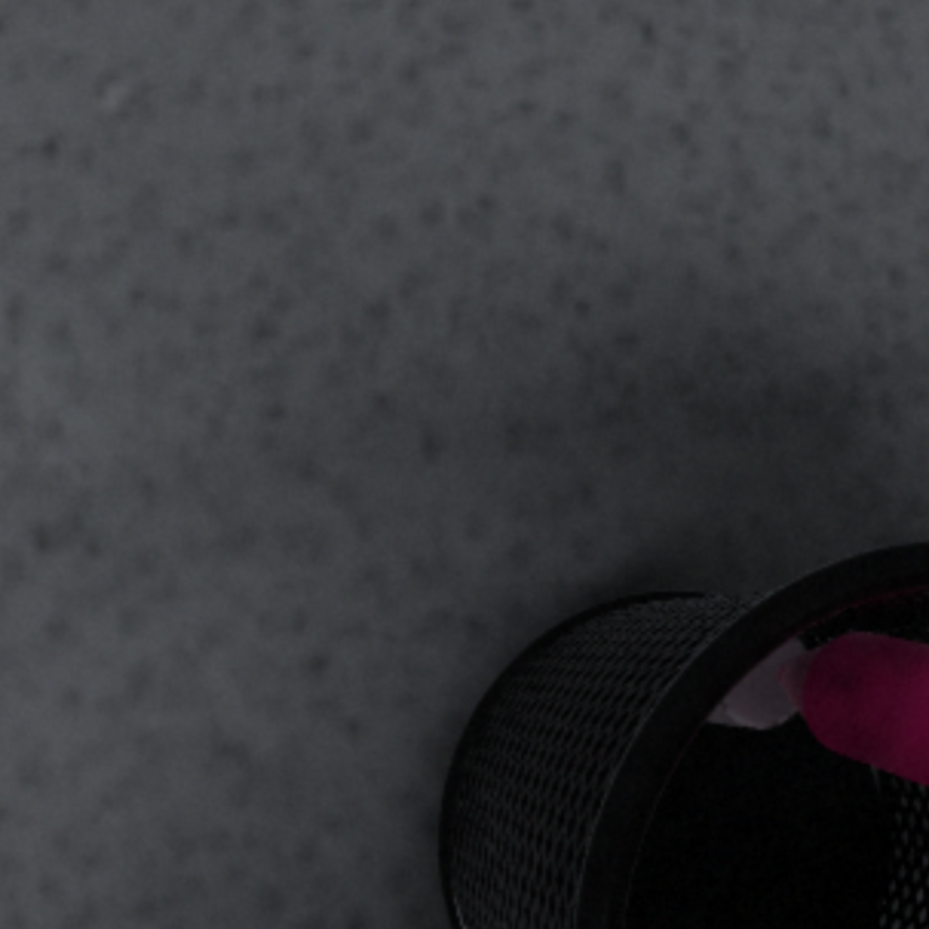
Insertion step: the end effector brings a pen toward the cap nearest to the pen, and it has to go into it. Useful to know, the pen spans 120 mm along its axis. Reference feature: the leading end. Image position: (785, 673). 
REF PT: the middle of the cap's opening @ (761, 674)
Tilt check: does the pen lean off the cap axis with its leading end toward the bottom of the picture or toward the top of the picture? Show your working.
Leading end at (785, 673)
30 mm back along its center line: (884, 701)
If it were straight, that would be at (886, 681)
The difference has a component of 20.2 px toward the bottom of the picture
At about 8.3 px/mm, that's 20.2 / 8.3 = 2.4 mm
Its tail end leans asin(2.4 / 30) = 5° that way, so its leading end points toward the top of the picture
=> up
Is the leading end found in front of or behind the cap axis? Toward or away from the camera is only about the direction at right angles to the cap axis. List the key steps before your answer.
Leading end at (785, 673), cap at (761, 674)
Gap along the axis ≈ 13.0 mm
Pushed straight in, it lands at (750, 670)
Its miss has a component of 12.0 px toward the viewer
Scale that way ≈ 6.2 px/mm
Offset = 12.0 / 6.2 = 1.9 mm
=> in front
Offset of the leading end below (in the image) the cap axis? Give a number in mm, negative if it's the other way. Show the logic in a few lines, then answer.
Leading end at (785, 673), cap at (761, 674)
Gap along the axis ≈ 13.0 mm
Pushed straight in, it lands at (750, 670)
Its miss has a component of 3.3 px toward the top of the picture
Scale that way ≈ 6.87 px/mm
Offset = 3.3 / 6.87 = 0.5 mm
=> -0.5
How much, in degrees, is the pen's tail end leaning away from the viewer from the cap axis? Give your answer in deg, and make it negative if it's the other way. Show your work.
Leading end at (785, 673)
30 mm back along its center line: (884, 701)
If it were straight, that would be at (886, 681)
The difference has a component of 0.6 px toward the viewer
At about 7.24 px/mm, that's 0.6 / 7.24 = 0.1 mm
Its tail end leans asin(0.1 / 30) = 0° that way
=> 0
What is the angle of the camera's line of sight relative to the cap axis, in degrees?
23
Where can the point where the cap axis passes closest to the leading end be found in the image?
(798, 677)
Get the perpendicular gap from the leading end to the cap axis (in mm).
2.0
